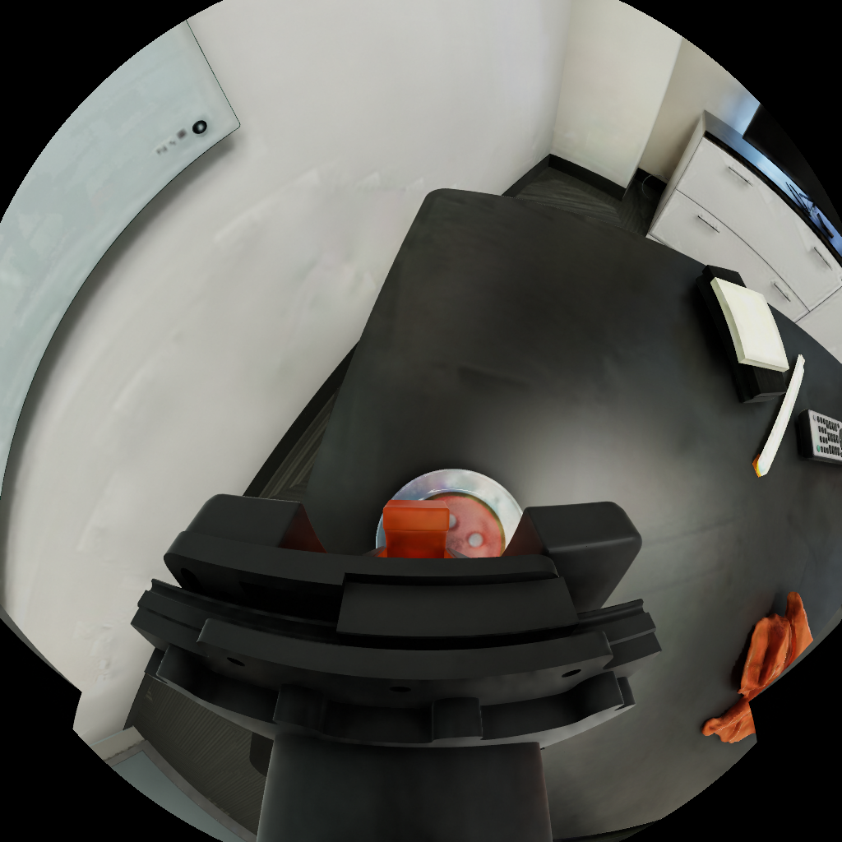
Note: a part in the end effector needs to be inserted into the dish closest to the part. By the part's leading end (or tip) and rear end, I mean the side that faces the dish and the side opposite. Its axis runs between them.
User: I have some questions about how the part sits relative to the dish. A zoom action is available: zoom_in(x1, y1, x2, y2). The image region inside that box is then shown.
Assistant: zoom_in(250, 380, 580, 710)
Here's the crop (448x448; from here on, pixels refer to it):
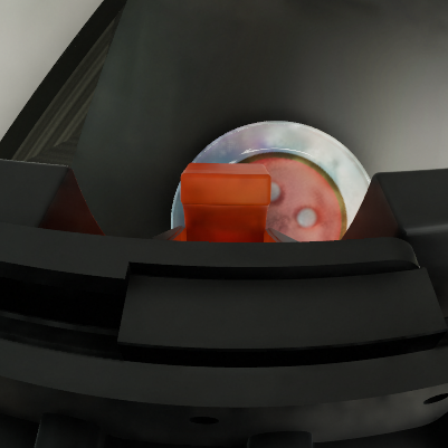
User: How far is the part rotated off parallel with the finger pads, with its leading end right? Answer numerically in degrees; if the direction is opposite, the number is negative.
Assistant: 0
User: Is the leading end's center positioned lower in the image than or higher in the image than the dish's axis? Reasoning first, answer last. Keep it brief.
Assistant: Leading end at x=225, y=237, dish at x=274, y=225
Gap along the axis ≈ 7.2 mm
Pushed straight in, it lands at x=227, y=234
Its miss has a component of 9.2 px down in the image
Scale that way ≈ 2.34 px/mm
Offset = 9.2 / 2.34 = 3.9 mm
Answer: lower
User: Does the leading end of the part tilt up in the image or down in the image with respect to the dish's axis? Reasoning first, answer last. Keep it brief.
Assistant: Leading end at x=225, y=237
10 mm back along its center line: x=225, y=244
If it were straight, that would be at x=221, y=240
The difference has a component of 3.8 px down in the image
At about 2.55 px/mm, that's 3.8 / 2.55 = 1.5 mm
Its rear end leans asin(1.5 / 10) = 9° that way, so its leading end points up in the image
Answer: up
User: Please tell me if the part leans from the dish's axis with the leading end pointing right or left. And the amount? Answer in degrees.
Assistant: left, 7 deg
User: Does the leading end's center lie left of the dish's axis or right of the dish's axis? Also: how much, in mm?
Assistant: left, 19.5 mm
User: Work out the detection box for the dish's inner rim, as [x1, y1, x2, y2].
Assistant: [175, 126, 374, 319]
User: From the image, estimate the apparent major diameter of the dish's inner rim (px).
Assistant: 201 px
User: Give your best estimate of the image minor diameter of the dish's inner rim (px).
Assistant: 193 px
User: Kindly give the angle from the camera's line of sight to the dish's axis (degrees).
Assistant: 7 deg
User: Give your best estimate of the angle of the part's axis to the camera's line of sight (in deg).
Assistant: 17 deg
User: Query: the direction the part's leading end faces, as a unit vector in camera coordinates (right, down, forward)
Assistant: [-0.01, 0.12, 0.99]
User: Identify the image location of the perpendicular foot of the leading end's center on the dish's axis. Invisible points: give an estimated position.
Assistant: x=274, y=227
